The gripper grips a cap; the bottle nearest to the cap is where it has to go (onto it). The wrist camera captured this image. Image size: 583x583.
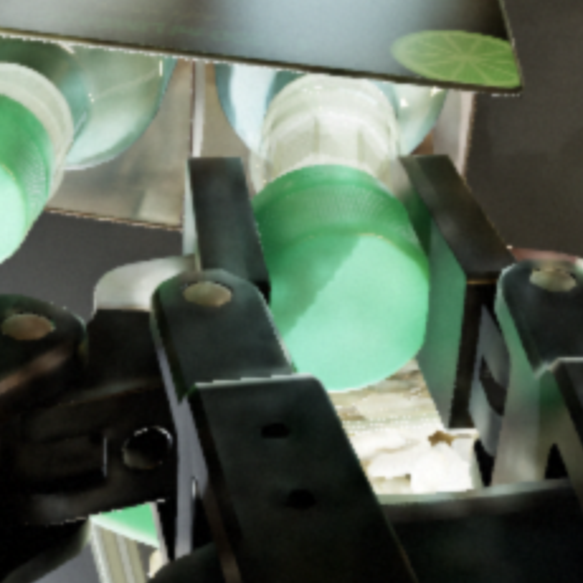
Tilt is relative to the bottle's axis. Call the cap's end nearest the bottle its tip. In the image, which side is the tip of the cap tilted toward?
Left
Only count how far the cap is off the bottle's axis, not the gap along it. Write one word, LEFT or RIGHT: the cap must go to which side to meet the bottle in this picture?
RIGHT
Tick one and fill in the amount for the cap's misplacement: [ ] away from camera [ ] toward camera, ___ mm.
Toward camera, 3.2 mm
